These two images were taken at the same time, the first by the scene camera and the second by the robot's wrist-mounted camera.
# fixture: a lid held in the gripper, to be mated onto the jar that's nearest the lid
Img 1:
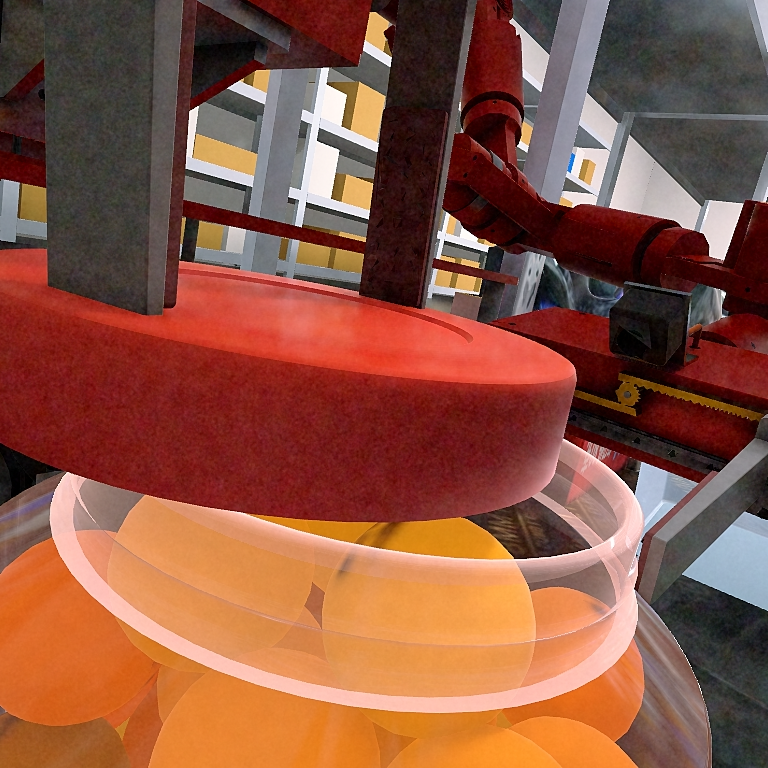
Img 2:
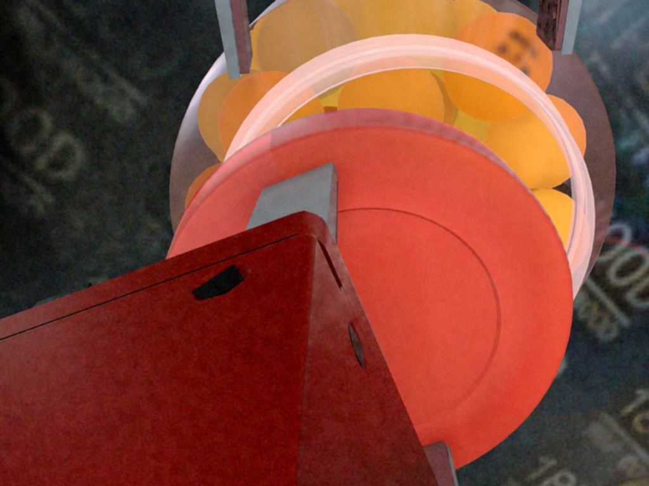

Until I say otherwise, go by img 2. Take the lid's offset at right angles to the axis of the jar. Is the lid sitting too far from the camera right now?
Yes

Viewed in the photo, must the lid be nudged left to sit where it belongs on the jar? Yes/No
No

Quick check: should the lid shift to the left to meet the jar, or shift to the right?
It should shift to the right.

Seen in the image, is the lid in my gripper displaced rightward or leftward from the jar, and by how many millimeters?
Leftward, 19 mm
